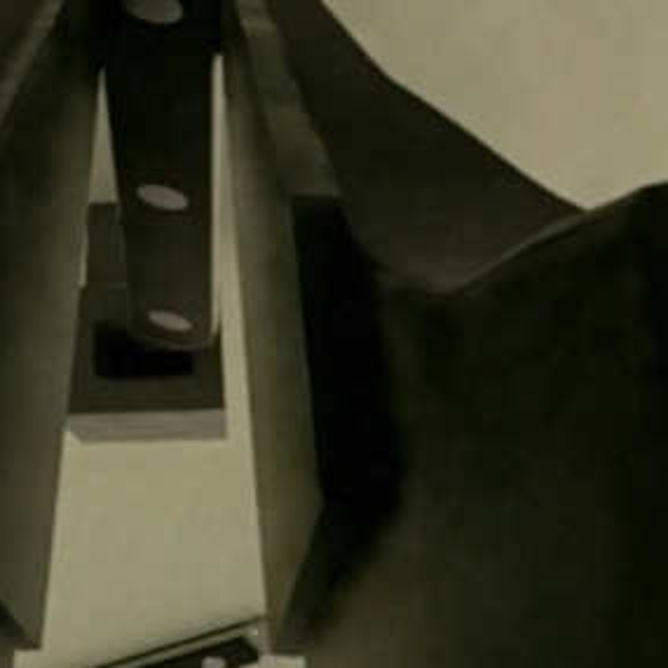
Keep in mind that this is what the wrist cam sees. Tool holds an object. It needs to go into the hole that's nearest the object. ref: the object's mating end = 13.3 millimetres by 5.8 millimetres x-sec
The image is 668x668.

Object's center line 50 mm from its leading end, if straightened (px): x=161, y=268
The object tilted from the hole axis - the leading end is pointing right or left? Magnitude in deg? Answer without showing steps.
Left, 1°
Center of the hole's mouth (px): x=142, y=347
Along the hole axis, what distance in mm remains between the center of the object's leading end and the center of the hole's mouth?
Hard to tell from nearly end-on: roughly 2 to 28 mm. A side view would settle it.
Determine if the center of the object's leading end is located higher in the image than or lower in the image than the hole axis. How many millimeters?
0 mm
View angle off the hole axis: 8°
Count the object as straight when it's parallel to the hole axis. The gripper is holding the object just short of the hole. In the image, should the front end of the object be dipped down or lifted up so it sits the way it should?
up
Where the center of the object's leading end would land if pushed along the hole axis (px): x=178, y=344
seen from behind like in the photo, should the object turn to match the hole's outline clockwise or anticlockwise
anticlockwise
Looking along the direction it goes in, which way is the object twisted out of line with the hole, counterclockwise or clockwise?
It's twisted 15° clockwise out of line.
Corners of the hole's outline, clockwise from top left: x=92, y=320, x=191, y=316, x=194, y=375, x=93, y=379
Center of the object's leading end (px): x=175, y=329
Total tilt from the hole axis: 10°
